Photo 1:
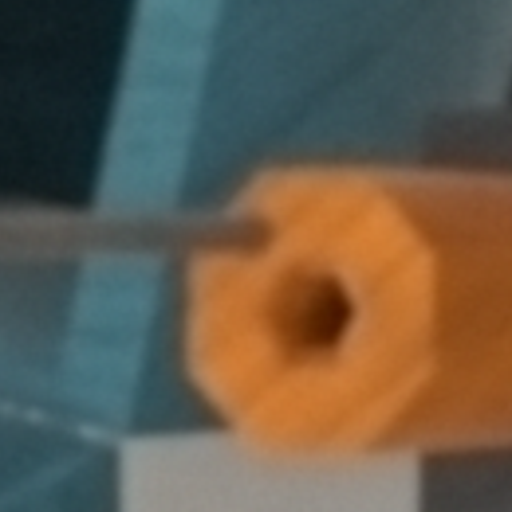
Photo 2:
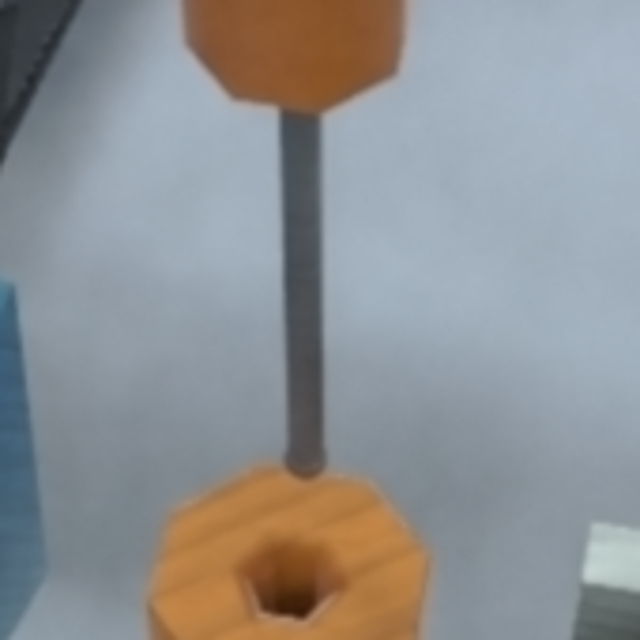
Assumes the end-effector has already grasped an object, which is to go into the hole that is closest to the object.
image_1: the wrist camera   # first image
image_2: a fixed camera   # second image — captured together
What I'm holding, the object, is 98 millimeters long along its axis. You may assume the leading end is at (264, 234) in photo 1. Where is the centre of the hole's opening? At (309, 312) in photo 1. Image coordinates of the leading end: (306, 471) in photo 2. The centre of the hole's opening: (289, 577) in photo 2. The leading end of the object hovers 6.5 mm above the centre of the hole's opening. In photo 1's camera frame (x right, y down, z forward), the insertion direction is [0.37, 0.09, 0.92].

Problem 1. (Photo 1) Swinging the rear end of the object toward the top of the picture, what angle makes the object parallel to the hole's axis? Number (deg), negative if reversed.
1
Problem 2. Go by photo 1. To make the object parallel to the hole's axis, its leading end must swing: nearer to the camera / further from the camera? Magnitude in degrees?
1° further
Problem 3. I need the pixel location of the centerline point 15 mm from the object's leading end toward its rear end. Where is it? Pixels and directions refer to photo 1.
(141, 235)
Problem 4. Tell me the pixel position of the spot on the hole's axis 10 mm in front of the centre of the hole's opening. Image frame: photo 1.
(235, 314)
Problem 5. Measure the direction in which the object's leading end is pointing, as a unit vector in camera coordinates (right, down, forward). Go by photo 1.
[0.40, 0.08, 0.92]
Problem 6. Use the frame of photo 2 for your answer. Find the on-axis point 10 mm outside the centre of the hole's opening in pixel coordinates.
(291, 505)
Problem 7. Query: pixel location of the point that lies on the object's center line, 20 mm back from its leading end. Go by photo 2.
(303, 313)
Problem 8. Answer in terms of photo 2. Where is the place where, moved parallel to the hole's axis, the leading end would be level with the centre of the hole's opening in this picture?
(304, 518)
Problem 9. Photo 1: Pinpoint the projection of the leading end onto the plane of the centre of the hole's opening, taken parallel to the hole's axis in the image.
(311, 234)
